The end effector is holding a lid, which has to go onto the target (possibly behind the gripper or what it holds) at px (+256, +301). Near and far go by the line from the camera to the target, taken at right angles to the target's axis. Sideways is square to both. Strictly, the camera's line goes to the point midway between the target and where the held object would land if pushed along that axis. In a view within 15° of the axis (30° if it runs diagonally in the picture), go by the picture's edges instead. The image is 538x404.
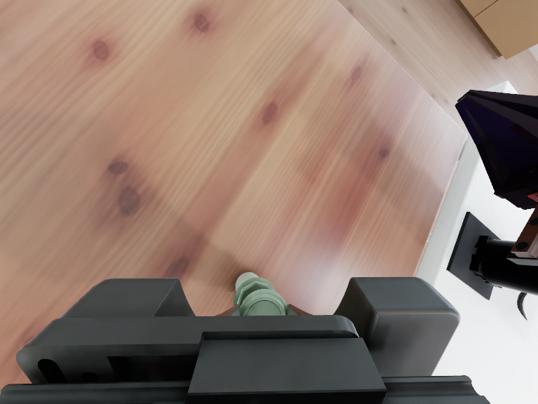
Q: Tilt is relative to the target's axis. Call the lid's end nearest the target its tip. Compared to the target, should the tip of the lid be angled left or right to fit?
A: Left.

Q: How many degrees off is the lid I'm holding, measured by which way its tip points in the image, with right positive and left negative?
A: 14°

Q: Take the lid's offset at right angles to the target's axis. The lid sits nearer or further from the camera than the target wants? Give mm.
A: Further, 3.5 mm.

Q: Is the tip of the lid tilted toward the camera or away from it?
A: away
